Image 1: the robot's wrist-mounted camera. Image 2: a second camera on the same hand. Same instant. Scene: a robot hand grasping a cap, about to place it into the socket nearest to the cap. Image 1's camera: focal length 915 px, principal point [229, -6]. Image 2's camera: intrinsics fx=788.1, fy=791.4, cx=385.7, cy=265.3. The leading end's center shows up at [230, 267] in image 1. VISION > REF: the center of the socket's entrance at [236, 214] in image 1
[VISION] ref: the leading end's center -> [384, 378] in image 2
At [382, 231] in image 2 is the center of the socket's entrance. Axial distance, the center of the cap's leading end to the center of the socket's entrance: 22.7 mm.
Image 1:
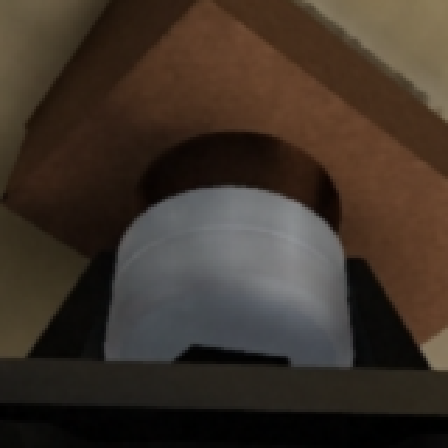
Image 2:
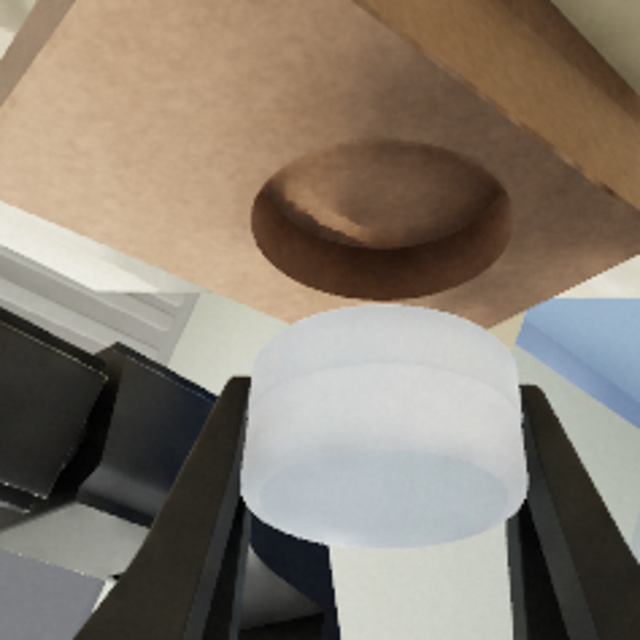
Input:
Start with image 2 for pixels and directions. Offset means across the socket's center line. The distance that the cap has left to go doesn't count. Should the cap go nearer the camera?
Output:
Yes
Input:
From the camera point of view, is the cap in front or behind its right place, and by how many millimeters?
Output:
Behind, 8.2 mm
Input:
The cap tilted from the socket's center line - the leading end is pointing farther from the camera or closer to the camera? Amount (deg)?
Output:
Farther, 4°
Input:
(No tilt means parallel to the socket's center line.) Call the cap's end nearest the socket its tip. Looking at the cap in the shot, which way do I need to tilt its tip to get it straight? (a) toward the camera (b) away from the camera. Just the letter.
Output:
a
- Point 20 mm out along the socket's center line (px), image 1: [233, 288]
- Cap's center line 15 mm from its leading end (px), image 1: [229, 338]
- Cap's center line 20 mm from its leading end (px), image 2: [383, 503]
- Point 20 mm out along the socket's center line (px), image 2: [382, 337]
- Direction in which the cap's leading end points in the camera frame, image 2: [0.00, -0.78, 0.62]
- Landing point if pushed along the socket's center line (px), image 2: [383, 259]
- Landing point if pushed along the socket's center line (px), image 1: [234, 183]
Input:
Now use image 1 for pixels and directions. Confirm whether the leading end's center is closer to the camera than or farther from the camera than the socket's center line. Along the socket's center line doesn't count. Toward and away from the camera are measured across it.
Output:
Closer
